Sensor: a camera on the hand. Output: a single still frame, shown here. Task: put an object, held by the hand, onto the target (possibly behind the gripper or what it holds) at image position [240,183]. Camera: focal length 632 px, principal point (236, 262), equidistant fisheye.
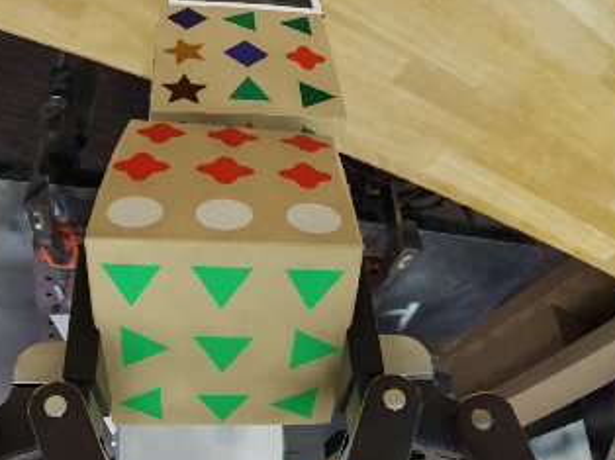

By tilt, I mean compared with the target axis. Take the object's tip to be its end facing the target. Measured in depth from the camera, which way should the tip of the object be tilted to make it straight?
Toward the camera

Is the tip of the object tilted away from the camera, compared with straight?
Yes

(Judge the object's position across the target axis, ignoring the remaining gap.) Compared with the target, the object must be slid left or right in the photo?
Right

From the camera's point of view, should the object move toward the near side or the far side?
Toward the far side.
